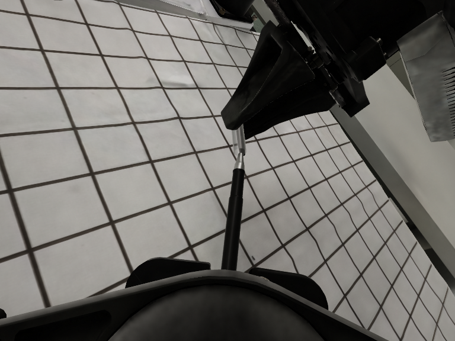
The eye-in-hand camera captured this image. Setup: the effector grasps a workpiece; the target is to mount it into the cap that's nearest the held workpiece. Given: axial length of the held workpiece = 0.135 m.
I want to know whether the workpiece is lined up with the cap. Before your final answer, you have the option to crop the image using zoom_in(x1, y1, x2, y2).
zoom_in(190, 110, 290, 210)
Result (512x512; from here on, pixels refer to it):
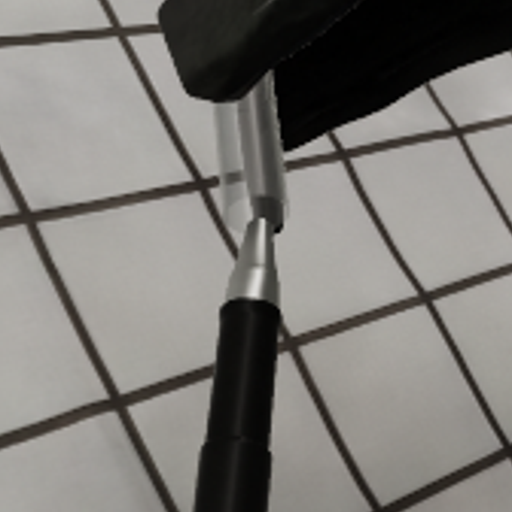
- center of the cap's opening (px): [256, 214]
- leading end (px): [260, 224]
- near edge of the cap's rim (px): [254, 196]
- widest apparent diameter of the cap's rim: 62 px
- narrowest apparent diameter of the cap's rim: 36 px
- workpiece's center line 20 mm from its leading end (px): [247, 343]
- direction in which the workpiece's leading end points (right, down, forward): [0.11, -0.83, 0.54]
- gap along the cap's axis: 4.1 mm
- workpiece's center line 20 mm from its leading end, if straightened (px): [274, 346]
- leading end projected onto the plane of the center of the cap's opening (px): [257, 200]

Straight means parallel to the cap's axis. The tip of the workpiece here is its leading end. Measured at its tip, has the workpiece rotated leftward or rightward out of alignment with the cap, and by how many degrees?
Rightward, 10°

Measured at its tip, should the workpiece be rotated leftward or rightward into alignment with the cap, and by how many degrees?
Leftward, 10°

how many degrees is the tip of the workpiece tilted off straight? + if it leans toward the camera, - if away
-3°

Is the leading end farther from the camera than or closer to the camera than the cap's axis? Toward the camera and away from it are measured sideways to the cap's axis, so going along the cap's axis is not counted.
closer
